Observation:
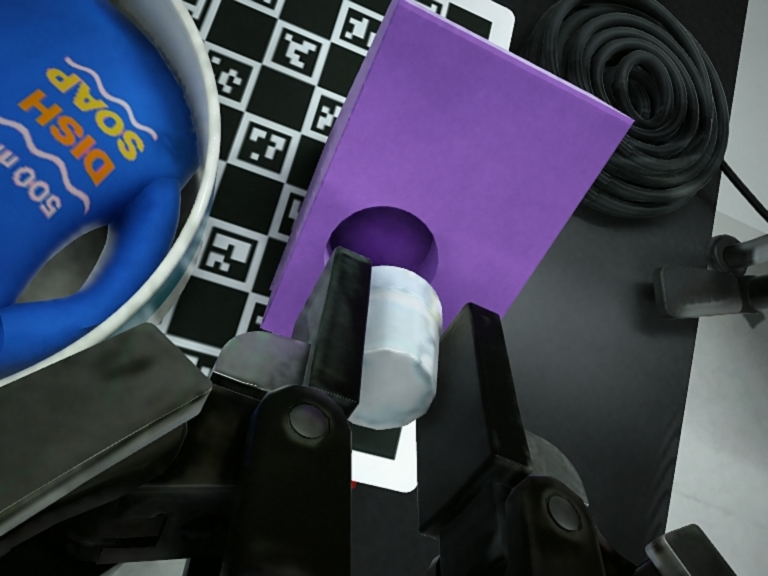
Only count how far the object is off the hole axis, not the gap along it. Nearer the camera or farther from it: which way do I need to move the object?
Nearer the camera.

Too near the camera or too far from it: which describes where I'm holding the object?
Too far from it.

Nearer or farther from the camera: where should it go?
nearer
